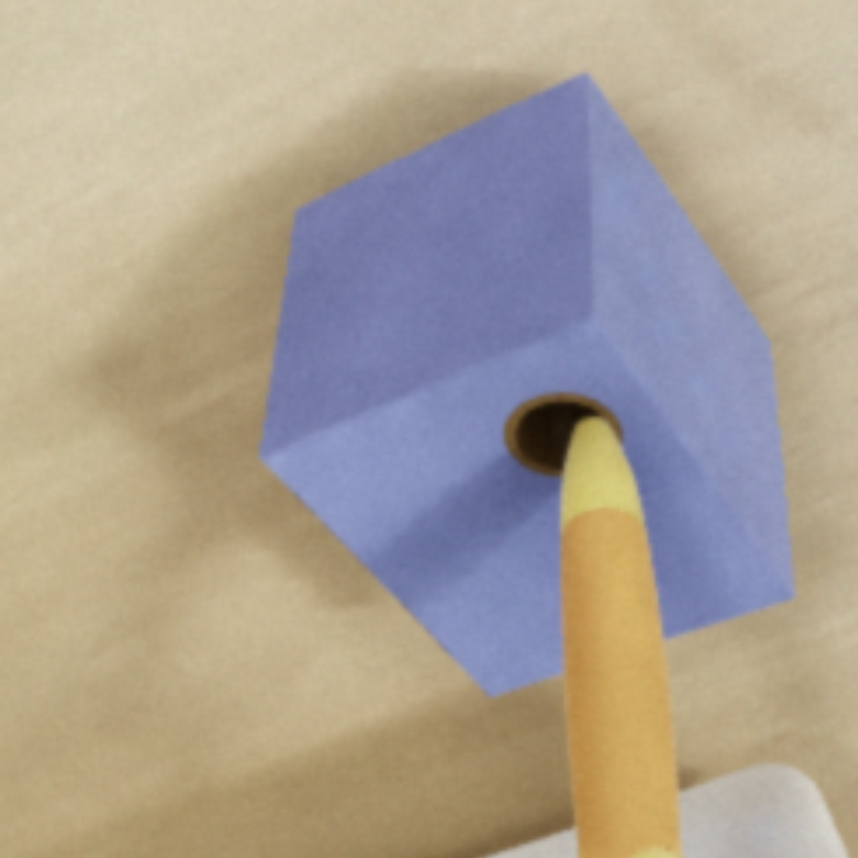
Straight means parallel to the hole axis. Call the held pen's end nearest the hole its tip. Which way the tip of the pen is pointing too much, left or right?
It points too much to the left.
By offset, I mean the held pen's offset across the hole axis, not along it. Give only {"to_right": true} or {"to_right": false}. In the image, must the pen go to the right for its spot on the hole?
{"to_right": false}
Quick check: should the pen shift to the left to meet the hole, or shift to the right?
It should shift to the left.
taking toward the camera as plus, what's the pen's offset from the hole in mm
+2.9 mm
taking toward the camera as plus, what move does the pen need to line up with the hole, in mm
-2.9 mm
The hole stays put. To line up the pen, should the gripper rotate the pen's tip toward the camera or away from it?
Rotate the tip 3° away from the camera.
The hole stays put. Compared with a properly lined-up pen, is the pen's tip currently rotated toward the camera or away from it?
The tip is rotated 3° toward the camera.
